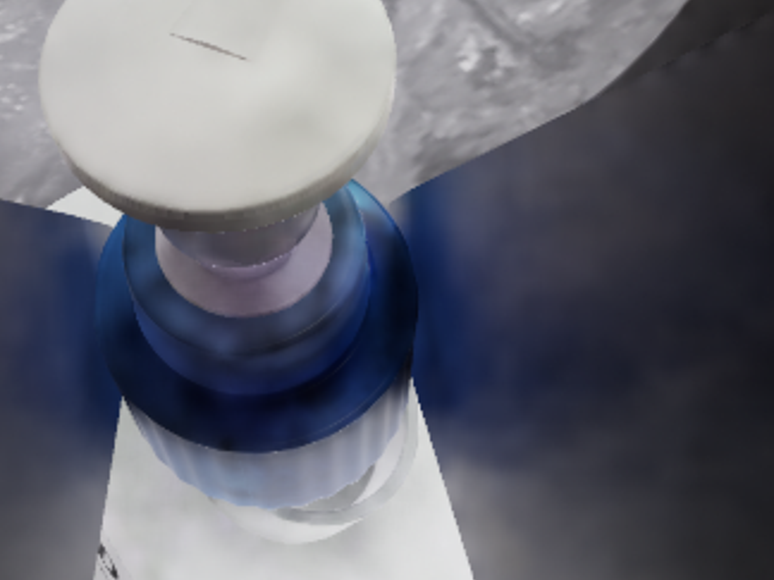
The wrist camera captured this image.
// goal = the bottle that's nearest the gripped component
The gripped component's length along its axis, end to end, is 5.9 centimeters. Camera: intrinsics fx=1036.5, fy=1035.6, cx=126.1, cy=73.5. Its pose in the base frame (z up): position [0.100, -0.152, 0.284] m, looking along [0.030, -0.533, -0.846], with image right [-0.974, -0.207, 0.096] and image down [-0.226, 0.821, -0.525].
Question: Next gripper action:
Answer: Tilt the gripped component's tail end 15° to the right and 4° toward the bottom of the picture, pivoting on its leading end. Shift the gripped component 7 mm to the right and 1 mm toward the bottom of the picture. Then slide it straight on.

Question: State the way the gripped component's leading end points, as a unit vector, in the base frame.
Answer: [-0.27, 0.01, -0.96]

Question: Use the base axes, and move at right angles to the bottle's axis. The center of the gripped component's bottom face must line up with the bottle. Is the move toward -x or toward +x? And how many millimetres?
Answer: 7 mm -x

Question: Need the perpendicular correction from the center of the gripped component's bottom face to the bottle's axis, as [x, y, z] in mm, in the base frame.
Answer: [-7.4, -0.1, 0.0]

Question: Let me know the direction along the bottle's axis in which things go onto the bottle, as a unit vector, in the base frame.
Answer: [0.00, 0.00, -1.00]

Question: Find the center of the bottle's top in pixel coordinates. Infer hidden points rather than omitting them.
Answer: [309, 404]

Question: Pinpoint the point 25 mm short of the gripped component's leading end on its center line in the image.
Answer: [249, 264]

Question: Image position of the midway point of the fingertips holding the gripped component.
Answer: [243, 251]

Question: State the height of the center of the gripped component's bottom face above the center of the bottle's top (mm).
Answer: 10

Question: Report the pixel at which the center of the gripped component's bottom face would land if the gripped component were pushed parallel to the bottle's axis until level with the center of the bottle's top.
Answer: [247, 390]
